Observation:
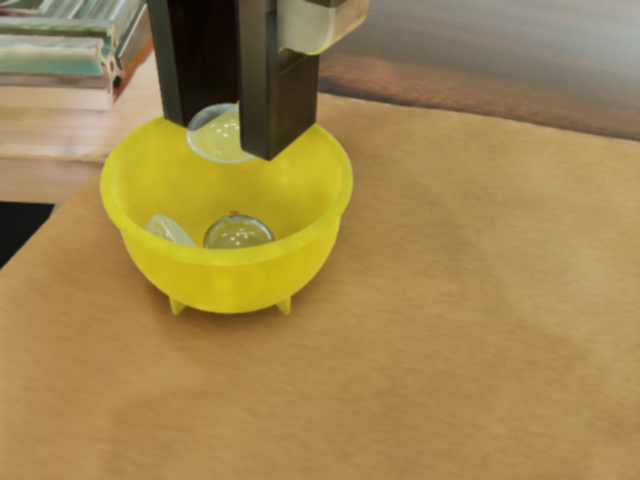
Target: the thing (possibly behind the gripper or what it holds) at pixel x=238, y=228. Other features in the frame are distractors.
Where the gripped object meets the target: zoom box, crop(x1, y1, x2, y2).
crop(100, 50, 310, 260)
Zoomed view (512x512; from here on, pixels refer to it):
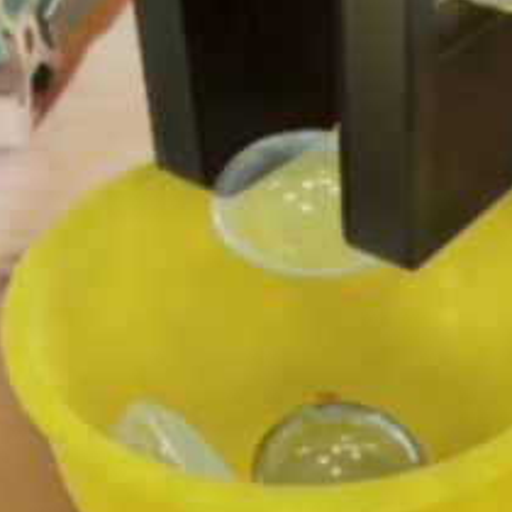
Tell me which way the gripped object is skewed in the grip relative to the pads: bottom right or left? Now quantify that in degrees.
Left, 1°
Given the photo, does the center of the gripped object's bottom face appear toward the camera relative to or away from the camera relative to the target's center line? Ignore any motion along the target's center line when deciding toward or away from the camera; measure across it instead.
Away
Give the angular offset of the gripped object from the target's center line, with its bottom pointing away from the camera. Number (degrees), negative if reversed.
0
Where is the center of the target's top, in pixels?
[337, 434]
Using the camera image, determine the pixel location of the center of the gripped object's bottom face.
[316, 226]
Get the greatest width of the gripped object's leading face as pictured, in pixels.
201 px
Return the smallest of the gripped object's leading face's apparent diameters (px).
116 px
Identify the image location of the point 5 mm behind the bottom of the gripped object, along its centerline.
[313, 184]
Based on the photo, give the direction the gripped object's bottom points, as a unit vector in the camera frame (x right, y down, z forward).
[-0.06, 0.71, 0.70]
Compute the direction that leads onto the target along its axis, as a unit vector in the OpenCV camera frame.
[-0.06, 0.71, 0.70]
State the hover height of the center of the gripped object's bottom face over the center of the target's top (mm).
25.6 mm
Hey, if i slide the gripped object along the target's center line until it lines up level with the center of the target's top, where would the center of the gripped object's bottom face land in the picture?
[329, 414]
